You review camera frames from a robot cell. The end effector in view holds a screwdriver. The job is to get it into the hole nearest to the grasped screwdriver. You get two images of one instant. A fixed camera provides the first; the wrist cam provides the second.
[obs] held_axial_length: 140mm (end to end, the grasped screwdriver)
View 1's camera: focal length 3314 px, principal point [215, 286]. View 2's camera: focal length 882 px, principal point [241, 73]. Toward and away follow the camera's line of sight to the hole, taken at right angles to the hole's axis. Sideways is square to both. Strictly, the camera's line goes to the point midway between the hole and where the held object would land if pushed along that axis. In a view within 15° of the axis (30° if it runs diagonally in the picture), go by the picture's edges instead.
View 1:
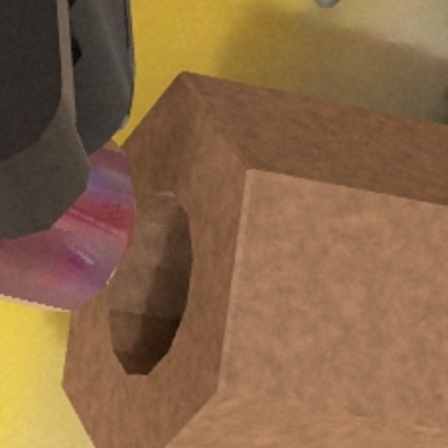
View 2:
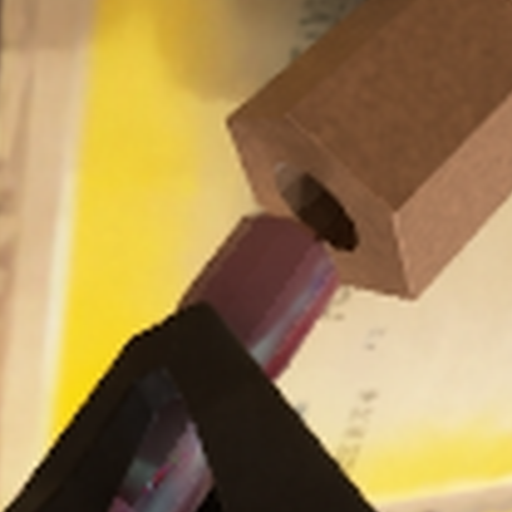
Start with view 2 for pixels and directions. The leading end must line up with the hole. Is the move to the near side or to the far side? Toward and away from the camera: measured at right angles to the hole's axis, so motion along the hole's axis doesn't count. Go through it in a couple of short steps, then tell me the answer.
View 2: leading end at [299, 239], hole at [314, 207]
View 1: leading end at [103, 228], hole at [149, 283]
Let g be the gap along the axis, d the offset away from view 2's camera, and s the offset downward in view 2
s ≈ 2.2 mm
In view 2 it looks 5.9 mm out along the axis: 0.93 g + 0.38 d = 5.9
In view 1 it looks -5.2 mm across the axis (down is positive): 0.85 d + 0.52 s = -5.2
Solving: g = 9.4 mm, d = -7.5 mm
Answer: far side

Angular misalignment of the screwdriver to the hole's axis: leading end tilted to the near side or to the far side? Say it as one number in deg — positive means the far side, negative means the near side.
+10

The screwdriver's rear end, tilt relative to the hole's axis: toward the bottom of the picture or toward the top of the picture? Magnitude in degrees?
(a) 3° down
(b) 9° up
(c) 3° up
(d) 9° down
d
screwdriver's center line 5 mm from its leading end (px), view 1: [67, 218]
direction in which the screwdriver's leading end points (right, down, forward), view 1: [0.76, 0.19, 0.62]
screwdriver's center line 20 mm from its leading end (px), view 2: [237, 327]
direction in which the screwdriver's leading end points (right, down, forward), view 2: [0.54, -0.61, 0.57]
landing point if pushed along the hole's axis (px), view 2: [334, 205]
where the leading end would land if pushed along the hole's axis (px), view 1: [178, 241]

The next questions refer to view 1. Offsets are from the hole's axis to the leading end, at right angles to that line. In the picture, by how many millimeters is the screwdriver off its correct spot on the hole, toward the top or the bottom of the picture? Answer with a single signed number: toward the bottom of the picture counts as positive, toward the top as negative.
-5.2 mm

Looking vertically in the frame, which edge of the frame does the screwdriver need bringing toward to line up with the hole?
The bottom edge
